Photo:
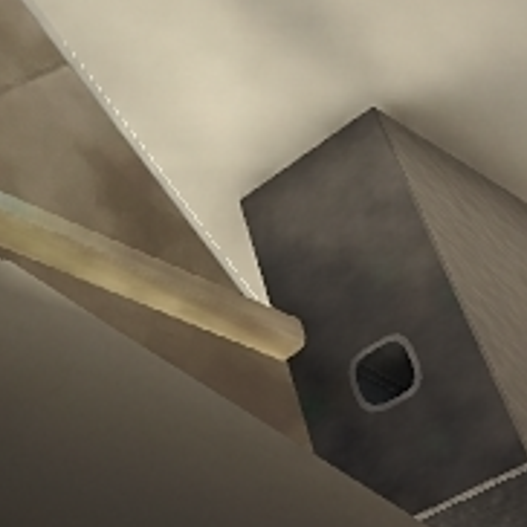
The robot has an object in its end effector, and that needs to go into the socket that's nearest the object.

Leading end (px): (288, 338)
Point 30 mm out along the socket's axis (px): (213, 280)
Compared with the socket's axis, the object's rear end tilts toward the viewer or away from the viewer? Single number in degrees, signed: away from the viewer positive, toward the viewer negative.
3
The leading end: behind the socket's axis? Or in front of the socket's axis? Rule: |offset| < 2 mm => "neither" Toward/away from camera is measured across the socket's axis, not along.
neither
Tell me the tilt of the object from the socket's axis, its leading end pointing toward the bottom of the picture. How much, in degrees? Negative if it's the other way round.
-4
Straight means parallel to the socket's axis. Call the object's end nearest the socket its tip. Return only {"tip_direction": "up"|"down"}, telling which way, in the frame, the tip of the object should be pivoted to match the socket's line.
{"tip_direction": "down"}
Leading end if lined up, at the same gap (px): (292, 323)
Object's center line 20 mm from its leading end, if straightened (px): (169, 274)
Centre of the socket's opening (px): (384, 373)
